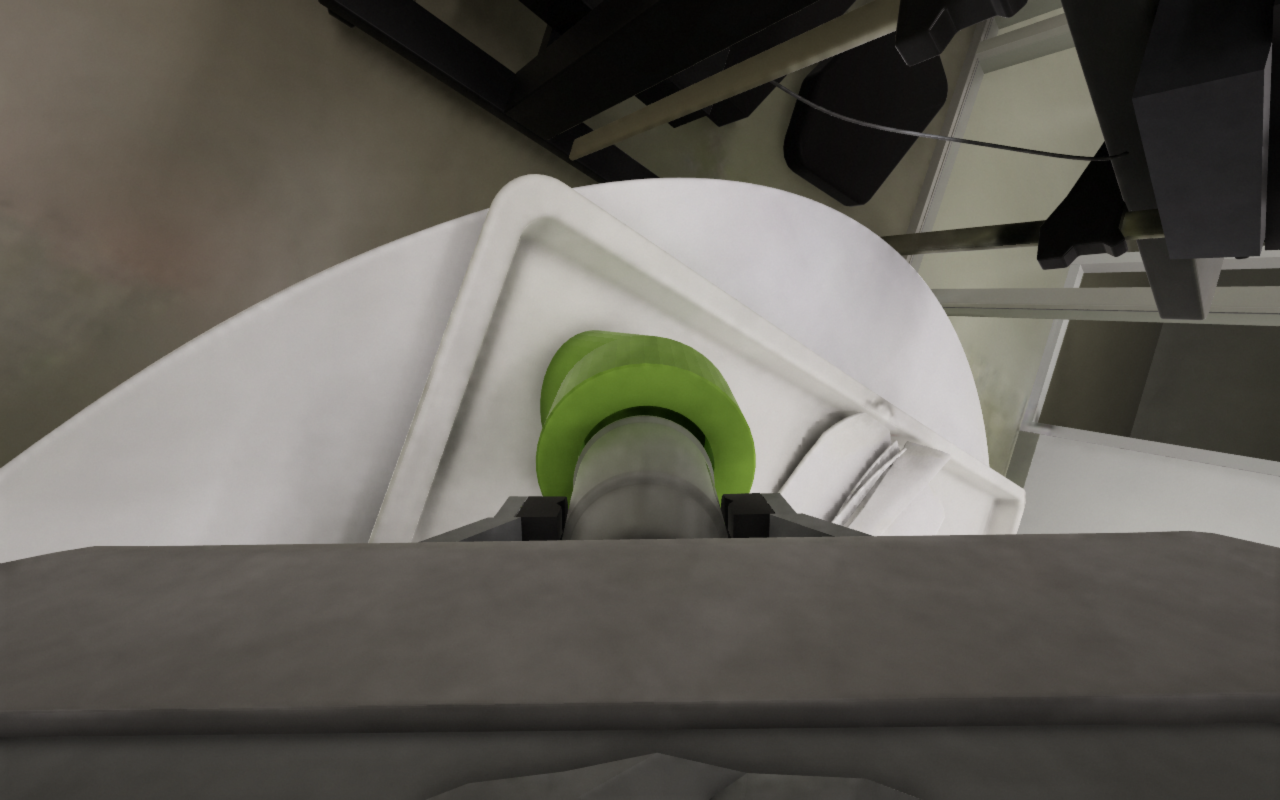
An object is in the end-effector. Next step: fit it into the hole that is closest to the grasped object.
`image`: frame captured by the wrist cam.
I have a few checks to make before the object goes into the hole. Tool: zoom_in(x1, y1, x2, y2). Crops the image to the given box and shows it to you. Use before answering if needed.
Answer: zoom_in(510, 320, 800, 610)
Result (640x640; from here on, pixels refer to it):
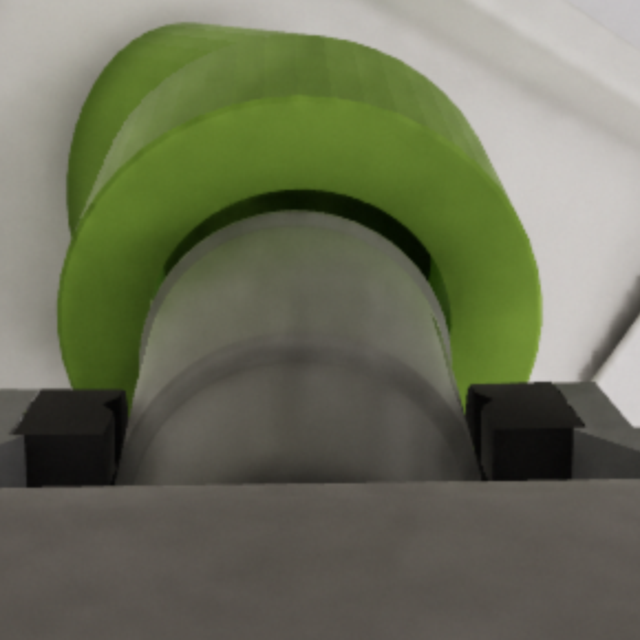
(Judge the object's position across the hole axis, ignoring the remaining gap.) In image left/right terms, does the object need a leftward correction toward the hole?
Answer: No
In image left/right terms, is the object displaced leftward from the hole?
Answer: Yes
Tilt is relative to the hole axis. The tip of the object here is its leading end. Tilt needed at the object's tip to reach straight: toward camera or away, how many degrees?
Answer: Toward, 11.8°
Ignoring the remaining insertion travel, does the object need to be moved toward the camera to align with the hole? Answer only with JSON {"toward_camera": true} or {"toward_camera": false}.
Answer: {"toward_camera": true}
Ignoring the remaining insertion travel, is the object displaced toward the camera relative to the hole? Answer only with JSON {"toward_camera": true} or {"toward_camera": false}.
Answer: {"toward_camera": false}
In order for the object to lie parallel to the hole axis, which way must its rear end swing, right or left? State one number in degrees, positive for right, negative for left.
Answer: 0.1
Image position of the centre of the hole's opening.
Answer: [299, 329]
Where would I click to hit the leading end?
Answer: [295, 360]
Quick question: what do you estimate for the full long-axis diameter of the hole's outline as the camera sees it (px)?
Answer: 302 px
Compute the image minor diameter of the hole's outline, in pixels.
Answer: 267 px
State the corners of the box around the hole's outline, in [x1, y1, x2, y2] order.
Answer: [148, 189, 450, 457]
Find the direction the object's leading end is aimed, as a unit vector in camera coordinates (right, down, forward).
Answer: [0.00, -0.16, 0.99]
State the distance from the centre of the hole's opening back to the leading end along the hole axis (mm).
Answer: 7 mm
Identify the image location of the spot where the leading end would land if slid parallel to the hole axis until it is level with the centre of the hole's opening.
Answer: [294, 337]
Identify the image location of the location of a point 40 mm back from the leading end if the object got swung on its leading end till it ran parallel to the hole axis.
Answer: [300, 536]
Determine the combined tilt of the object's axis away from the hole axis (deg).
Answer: 11.8°
